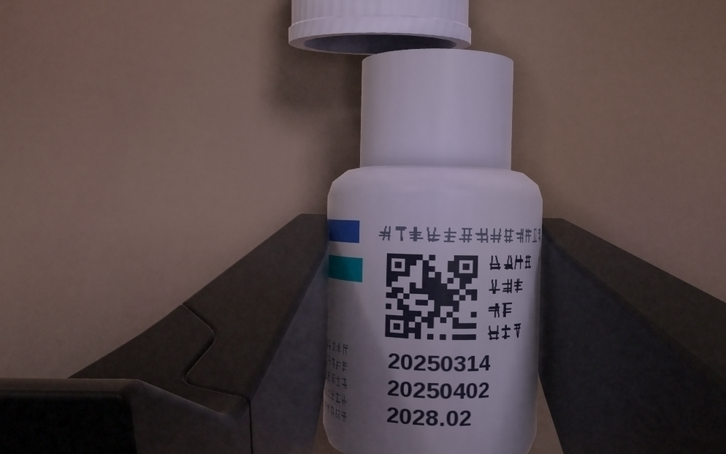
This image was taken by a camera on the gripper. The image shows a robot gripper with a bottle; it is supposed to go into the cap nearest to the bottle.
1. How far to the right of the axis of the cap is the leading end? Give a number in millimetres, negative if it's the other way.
7.6
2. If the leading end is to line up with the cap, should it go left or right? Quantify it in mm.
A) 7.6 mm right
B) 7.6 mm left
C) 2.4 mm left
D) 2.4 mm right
B
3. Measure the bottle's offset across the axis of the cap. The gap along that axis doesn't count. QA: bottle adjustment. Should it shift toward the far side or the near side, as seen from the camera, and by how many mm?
Far side, 8.5 mm
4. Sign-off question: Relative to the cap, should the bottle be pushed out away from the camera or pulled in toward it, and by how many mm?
Out away from the camera, 8.5 mm
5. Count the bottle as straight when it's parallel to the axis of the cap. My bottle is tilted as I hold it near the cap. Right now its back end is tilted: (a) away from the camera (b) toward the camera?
b
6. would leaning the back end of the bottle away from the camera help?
yes
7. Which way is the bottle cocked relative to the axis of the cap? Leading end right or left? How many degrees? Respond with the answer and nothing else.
0 deg
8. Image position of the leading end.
(437, 63)
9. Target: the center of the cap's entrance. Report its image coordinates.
(379, 44)
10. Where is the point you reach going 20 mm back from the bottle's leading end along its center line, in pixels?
(433, 221)
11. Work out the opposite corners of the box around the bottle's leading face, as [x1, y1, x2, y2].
[362, 48, 513, 75]
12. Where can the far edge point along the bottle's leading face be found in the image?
(434, 75)
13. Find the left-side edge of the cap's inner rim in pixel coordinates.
(302, 44)
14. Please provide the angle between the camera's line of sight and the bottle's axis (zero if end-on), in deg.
80 deg
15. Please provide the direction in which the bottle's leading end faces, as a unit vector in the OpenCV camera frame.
[0.02, -1.00, -0.03]
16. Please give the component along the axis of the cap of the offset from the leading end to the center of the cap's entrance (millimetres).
3.3 mm
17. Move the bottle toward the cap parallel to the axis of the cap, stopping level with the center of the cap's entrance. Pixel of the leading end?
(437, 36)
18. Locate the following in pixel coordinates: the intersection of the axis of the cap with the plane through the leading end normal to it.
(379, 69)
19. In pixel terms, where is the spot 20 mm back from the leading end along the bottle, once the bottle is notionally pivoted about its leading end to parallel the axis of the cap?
(434, 221)
